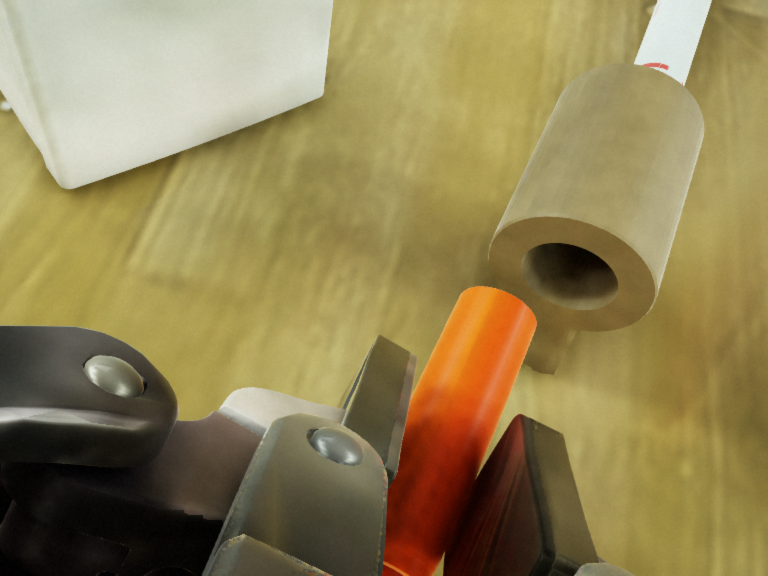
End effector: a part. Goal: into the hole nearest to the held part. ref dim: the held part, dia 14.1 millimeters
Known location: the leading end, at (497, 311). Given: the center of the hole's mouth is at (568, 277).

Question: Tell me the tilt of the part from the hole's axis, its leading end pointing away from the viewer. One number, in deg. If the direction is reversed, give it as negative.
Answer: -4

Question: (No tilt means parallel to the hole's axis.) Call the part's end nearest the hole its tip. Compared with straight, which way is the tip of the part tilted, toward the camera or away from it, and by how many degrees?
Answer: Toward the camera, 4°
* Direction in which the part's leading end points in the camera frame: [0.42, -0.77, 0.49]
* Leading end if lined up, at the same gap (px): (550, 324)
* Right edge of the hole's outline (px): (615, 296)
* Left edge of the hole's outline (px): (522, 259)
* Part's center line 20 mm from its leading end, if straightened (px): (455, 407)
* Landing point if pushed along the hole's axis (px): (517, 266)
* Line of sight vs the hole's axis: 51°

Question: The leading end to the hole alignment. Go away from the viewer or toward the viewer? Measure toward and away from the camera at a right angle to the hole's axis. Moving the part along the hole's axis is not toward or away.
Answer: Toward
